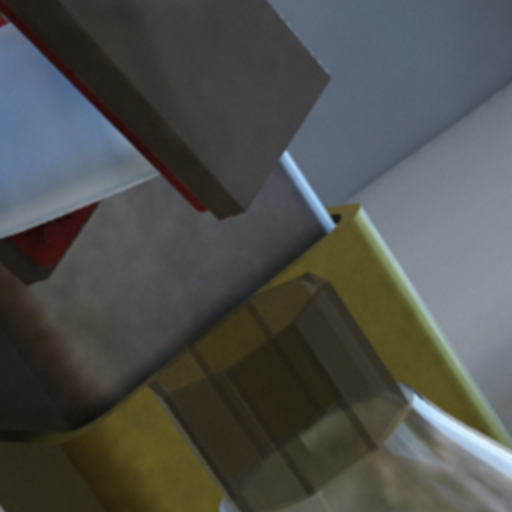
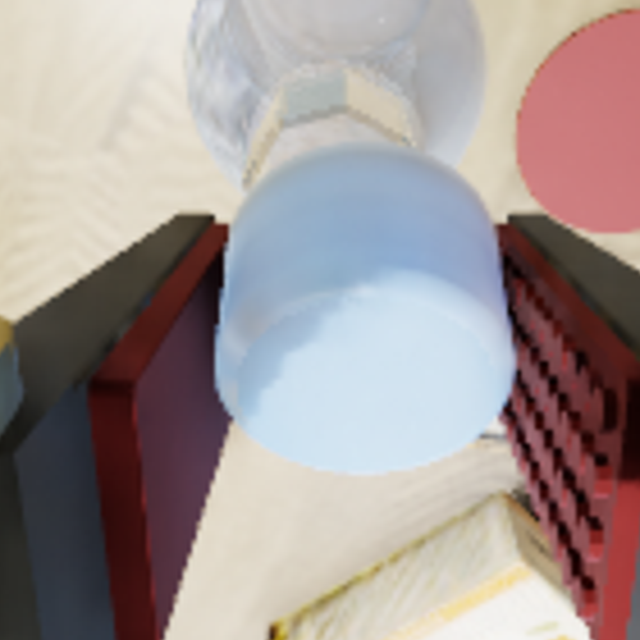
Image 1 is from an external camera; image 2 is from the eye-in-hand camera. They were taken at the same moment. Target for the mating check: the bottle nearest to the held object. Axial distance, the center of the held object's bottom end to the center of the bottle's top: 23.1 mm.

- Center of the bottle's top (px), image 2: [334, 195]
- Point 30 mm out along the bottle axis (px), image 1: [101, 130]
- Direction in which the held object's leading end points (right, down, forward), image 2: [-0.02, -0.73, 0.68]
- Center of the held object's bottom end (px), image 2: [362, 252]
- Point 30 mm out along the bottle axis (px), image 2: [332, 296]
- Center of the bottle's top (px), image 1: [237, 333]
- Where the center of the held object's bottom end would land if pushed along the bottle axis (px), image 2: [359, 180]
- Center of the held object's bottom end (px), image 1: [105, 194]
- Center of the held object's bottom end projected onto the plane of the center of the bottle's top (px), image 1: [209, 348]
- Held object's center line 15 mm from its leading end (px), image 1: [56, 79]
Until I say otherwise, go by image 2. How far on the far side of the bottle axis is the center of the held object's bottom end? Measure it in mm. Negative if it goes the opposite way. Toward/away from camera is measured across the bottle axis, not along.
-2.2
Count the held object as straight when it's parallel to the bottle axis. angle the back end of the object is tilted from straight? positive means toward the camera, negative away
-13°
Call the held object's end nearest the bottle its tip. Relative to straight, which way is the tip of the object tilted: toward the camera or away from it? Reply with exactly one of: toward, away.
toward
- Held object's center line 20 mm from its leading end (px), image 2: [365, 375]
